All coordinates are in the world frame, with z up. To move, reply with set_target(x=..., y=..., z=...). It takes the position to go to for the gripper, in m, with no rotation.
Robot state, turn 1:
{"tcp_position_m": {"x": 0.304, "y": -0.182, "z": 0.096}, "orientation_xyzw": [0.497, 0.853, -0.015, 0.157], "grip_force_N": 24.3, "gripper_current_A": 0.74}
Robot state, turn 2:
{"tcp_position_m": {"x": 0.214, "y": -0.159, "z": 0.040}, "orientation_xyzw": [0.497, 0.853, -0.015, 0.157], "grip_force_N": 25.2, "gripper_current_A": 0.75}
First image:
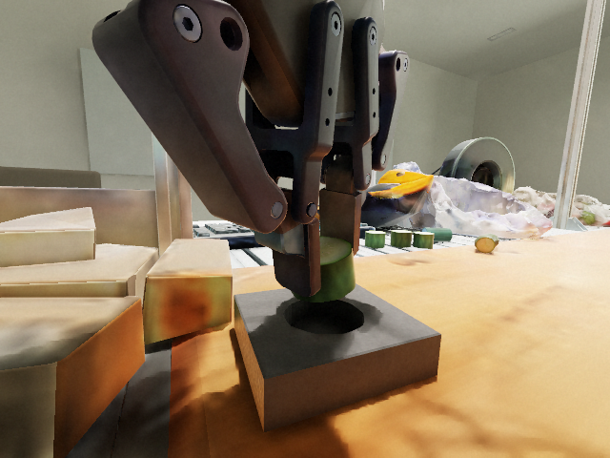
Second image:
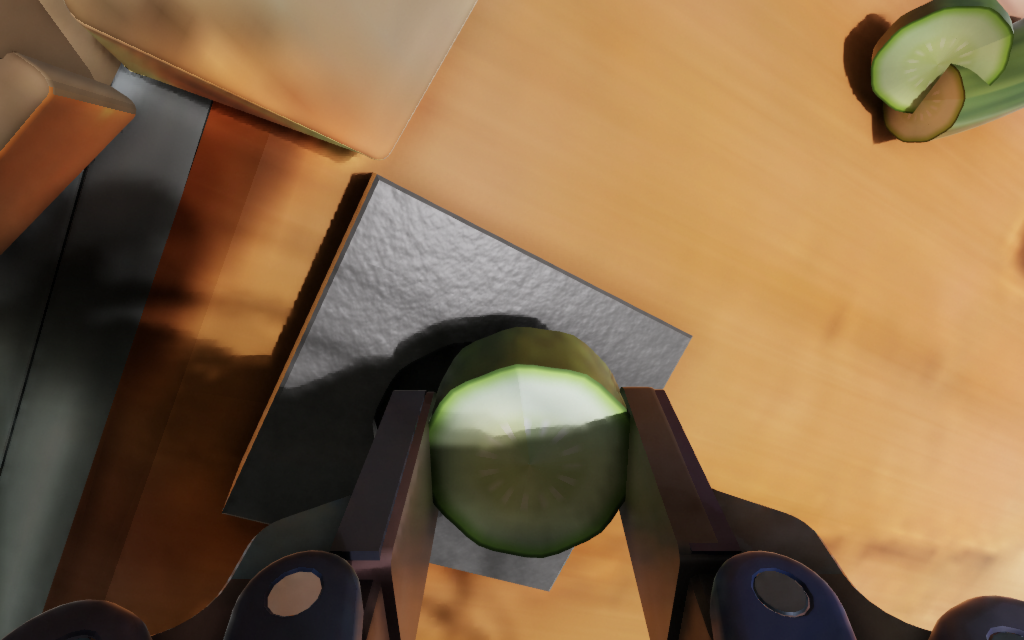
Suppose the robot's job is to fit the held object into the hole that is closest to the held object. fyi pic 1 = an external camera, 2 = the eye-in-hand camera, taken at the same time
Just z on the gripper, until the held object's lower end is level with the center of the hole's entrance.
set_target(x=0.214, y=-0.159, z=0.028)
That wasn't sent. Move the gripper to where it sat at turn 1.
set_target(x=0.304, y=-0.182, z=0.096)
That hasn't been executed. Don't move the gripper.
set_target(x=0.214, y=-0.159, z=0.040)
